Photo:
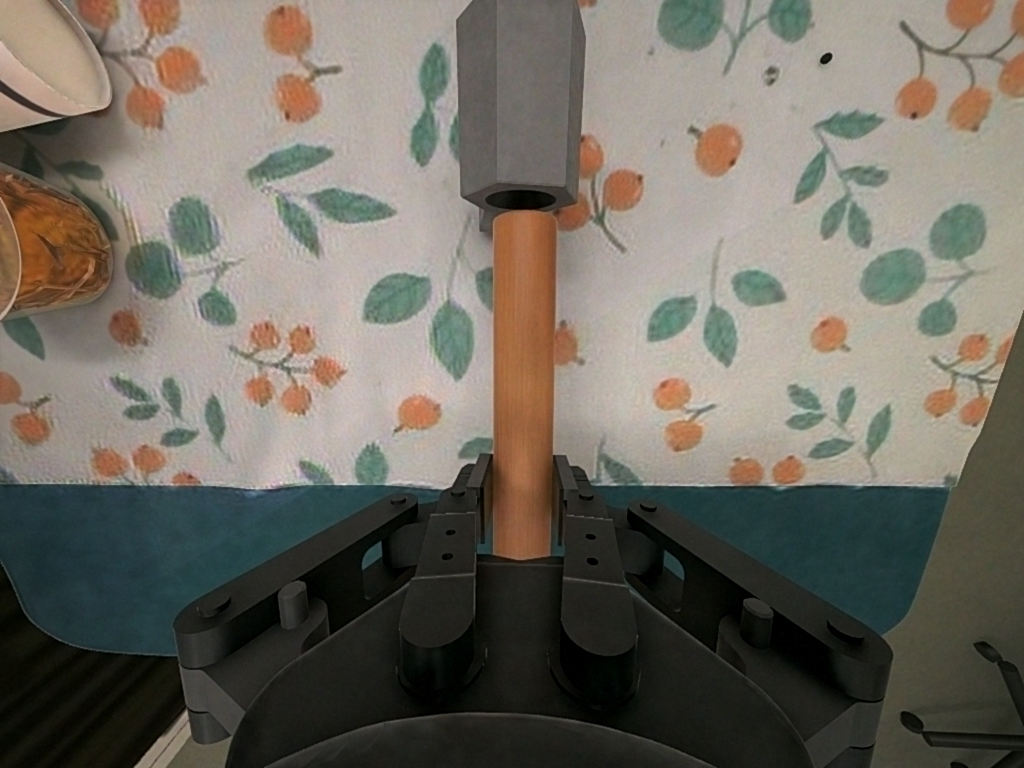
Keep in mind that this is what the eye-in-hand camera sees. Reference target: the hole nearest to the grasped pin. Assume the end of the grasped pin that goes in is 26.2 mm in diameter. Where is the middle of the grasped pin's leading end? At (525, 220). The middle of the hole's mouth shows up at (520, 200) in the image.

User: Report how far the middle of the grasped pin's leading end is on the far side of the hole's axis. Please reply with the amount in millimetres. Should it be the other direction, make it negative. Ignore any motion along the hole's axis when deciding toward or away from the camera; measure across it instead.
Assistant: 1.0
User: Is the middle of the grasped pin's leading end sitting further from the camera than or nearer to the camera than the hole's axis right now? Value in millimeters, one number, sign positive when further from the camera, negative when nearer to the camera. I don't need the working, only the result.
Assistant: 1.0
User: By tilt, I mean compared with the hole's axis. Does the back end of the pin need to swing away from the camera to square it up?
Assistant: Yes
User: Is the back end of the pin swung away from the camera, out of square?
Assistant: No
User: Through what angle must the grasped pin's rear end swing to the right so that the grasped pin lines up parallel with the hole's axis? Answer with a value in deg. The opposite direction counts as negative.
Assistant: 0
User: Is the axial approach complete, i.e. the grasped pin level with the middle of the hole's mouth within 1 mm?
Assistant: no
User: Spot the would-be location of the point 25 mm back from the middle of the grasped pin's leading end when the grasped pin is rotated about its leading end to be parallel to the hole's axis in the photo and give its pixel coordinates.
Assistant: (524, 286)
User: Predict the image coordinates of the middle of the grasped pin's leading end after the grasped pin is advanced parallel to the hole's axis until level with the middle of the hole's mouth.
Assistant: (525, 201)
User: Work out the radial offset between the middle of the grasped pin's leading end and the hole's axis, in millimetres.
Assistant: 2.1
